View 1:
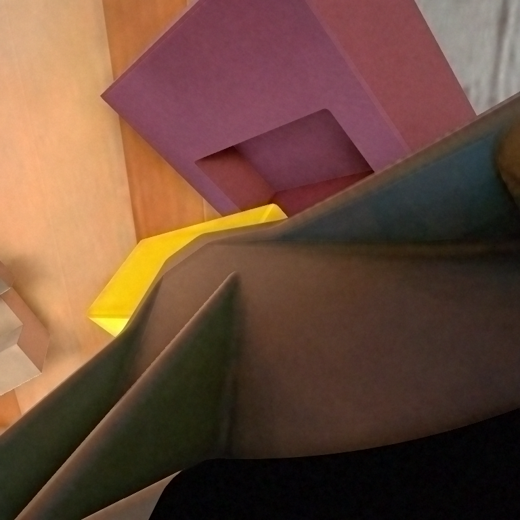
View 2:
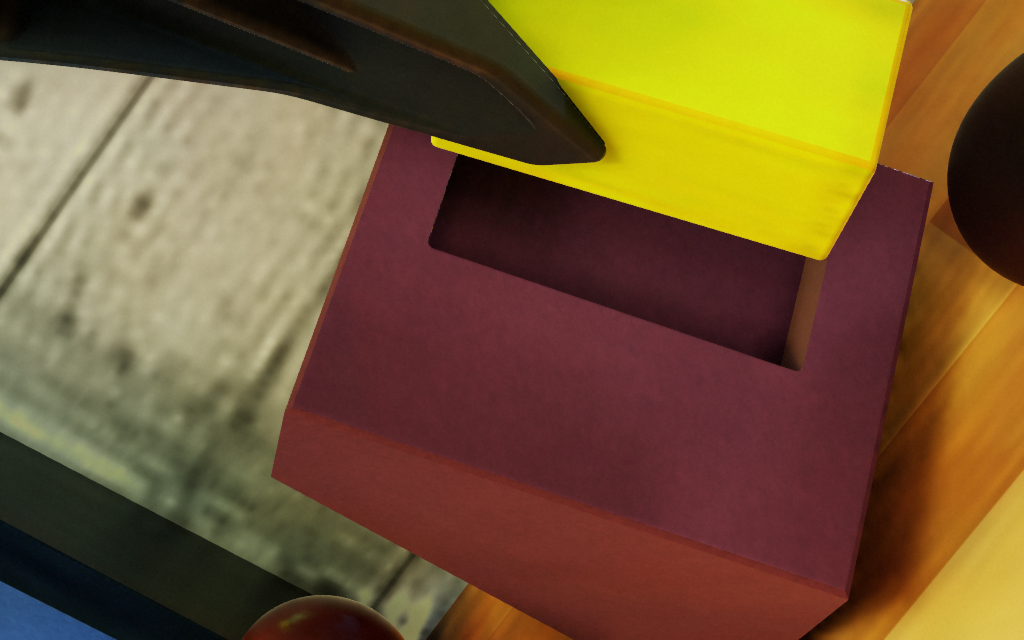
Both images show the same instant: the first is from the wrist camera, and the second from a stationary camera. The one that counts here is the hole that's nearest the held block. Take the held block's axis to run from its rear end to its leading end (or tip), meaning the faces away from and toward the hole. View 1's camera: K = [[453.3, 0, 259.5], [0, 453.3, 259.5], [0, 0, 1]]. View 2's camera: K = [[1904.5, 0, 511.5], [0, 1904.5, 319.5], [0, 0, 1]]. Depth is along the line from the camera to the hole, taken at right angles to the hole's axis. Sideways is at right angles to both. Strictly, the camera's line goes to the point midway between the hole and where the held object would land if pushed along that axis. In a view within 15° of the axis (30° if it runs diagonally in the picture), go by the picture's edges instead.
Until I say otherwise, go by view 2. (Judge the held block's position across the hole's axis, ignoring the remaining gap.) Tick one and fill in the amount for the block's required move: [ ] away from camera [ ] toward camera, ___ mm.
Away from camera, 4 mm

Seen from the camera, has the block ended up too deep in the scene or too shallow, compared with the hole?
Too shallow

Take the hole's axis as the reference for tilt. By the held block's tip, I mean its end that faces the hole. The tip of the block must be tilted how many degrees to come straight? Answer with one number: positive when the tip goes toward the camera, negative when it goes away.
+2°

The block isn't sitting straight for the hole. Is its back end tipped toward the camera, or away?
Toward

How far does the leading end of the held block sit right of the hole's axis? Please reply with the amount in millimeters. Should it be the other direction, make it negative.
-6

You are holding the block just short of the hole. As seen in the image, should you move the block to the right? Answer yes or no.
Yes

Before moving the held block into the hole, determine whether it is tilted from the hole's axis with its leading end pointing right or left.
right

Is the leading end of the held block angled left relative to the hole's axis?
no
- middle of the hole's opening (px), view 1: (282, 179)
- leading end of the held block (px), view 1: (232, 259)
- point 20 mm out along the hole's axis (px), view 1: (250, 229)
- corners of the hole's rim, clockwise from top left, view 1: (193, 161), (327, 107), (397, 203), (254, 224)
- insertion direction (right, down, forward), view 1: [0.48, -0.79, 0.39]
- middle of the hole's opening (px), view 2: (639, 224)
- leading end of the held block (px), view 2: (649, 124)
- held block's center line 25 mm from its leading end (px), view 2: (679, 32)
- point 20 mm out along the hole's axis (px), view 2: (670, 166)
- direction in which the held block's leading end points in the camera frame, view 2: [-0.10, 0.41, 0.91]
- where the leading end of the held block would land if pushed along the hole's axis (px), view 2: (599, 225)
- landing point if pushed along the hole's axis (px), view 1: (290, 169)
